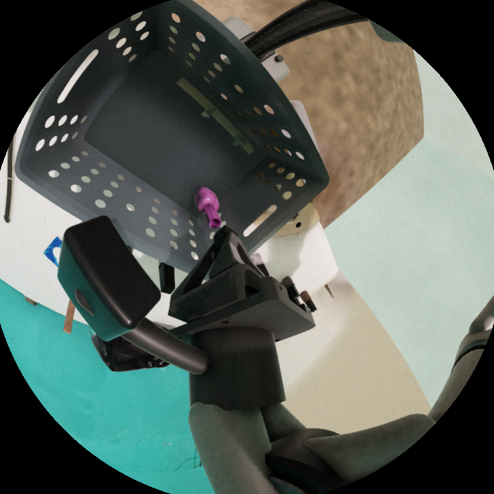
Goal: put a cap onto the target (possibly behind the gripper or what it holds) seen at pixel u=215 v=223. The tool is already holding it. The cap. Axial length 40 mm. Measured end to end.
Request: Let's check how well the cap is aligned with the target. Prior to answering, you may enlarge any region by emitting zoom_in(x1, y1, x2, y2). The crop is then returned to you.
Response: zoom_in(170, 190, 270, 290)
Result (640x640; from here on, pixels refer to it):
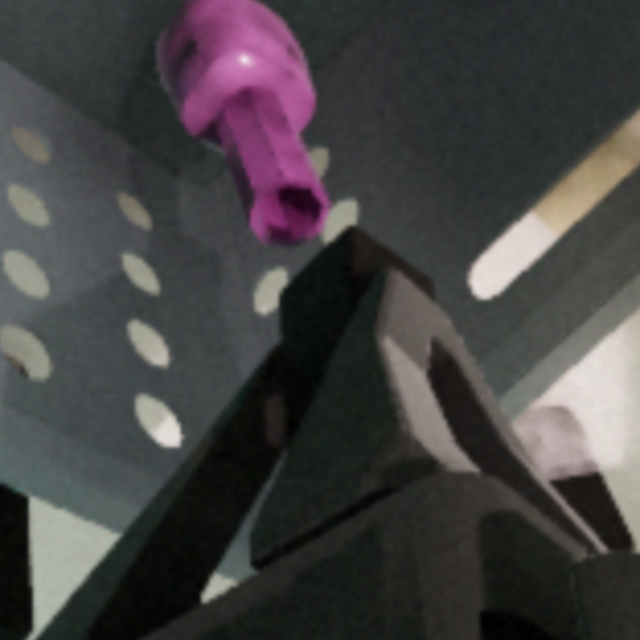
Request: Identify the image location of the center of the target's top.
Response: [289, 213]
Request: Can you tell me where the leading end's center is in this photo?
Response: [356, 290]
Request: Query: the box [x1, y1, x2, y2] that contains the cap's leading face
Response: [275, 222, 438, 352]
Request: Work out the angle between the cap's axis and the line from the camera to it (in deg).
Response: 37 deg
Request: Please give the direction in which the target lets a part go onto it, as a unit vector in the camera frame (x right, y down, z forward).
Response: [-0.35, -0.63, 0.69]
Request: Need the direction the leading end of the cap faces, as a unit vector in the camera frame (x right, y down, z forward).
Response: [-0.11, -0.66, 0.75]
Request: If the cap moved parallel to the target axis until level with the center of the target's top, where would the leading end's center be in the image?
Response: [328, 225]
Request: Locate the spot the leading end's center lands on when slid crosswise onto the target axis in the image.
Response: [316, 279]
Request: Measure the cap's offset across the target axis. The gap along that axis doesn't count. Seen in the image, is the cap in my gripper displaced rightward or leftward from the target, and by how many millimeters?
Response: Rightward, 5.6 mm
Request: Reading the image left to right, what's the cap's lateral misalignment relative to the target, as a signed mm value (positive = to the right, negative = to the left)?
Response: +5.6 mm
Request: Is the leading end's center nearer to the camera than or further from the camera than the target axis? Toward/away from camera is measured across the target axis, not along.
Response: Further
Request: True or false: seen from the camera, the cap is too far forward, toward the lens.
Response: False
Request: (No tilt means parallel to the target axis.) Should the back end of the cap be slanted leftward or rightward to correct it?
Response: It should be slanted rightward.
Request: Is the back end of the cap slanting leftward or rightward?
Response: It slants leftward.
